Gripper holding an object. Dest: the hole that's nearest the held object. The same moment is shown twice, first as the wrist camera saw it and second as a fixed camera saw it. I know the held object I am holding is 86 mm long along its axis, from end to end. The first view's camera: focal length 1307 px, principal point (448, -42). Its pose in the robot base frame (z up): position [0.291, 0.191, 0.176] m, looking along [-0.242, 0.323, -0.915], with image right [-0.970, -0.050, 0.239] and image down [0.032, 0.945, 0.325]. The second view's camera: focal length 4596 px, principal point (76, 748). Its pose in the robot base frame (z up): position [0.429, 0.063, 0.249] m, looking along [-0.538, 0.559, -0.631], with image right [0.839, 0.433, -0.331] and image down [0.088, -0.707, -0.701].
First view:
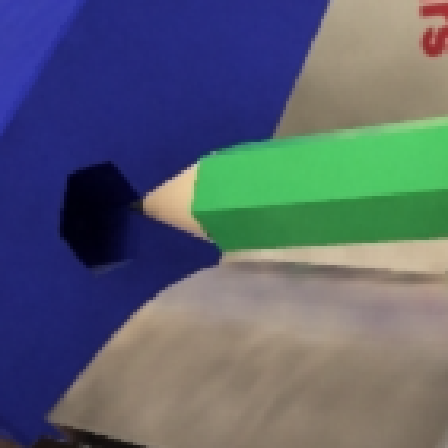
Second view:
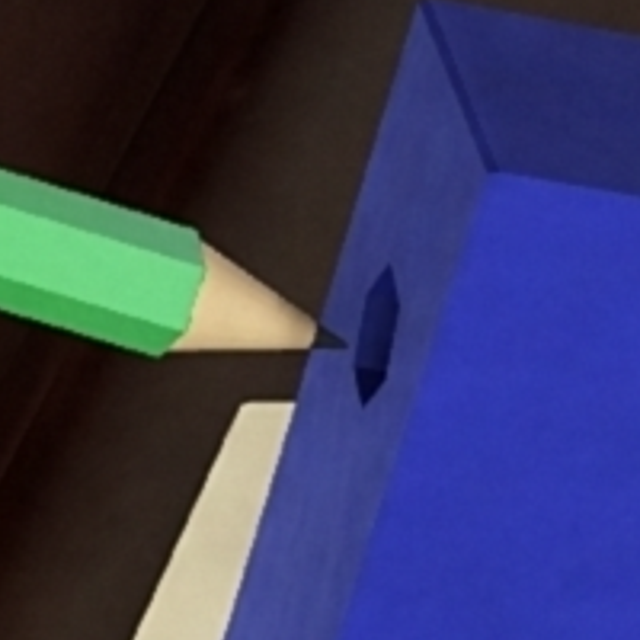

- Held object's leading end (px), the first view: (131, 207)
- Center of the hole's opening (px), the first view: (103, 217)
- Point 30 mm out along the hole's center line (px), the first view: (435, 141)
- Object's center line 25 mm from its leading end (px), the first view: (374, 182)
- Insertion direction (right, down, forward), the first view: [-0.84, 0.26, 0.48]
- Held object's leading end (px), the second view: (346, 346)
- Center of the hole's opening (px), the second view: (376, 335)
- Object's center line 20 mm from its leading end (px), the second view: (43, 252)
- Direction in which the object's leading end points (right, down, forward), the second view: [0.91, 0.25, 0.33]
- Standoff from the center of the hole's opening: 1.3 mm
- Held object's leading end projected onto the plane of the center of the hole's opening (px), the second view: (366, 349)
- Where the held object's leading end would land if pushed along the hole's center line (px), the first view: (119, 209)
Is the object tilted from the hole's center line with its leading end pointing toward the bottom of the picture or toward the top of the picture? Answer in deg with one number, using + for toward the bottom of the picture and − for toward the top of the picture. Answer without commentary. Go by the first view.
-5
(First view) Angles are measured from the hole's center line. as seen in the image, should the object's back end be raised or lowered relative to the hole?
it should be raised.
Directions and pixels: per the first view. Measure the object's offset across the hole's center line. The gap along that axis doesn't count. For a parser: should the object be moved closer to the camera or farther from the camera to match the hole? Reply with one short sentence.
It should be moved closer to the camera.
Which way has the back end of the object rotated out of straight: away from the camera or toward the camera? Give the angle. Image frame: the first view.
Toward the camera, 8°
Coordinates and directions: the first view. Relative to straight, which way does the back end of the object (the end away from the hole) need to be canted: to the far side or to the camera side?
Far side
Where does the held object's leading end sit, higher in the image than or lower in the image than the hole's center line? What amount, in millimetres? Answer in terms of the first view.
Higher, 0.3 mm
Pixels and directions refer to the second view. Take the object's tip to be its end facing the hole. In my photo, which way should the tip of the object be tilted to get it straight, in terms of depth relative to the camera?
Toward the camera
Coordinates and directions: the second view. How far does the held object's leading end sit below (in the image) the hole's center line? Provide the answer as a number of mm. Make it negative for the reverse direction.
+0.9
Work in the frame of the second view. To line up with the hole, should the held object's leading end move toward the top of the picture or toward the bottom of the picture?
Up
